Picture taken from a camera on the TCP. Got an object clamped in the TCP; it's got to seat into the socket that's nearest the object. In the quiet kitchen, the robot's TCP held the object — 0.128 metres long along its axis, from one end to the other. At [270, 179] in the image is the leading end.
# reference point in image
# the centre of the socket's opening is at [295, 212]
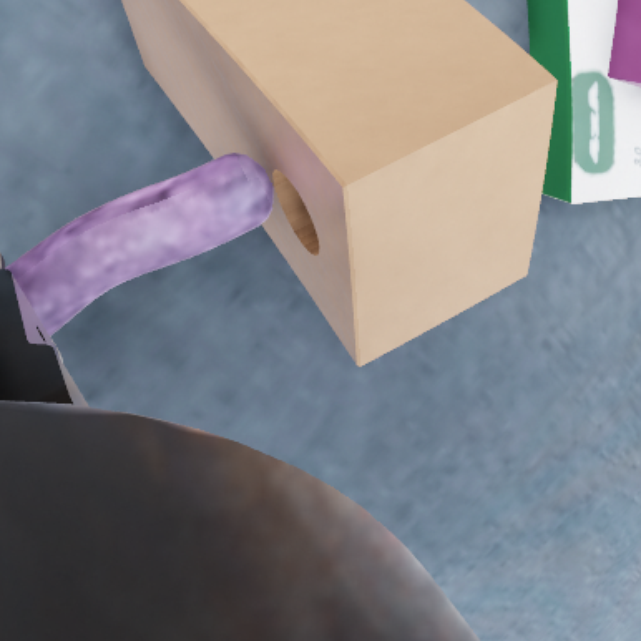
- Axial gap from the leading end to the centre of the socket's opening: 2 mm
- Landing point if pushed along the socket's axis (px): [277, 176]
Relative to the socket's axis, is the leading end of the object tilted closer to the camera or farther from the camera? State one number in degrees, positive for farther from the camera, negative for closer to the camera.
-11.5
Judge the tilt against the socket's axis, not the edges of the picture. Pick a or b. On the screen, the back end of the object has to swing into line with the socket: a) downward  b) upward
a
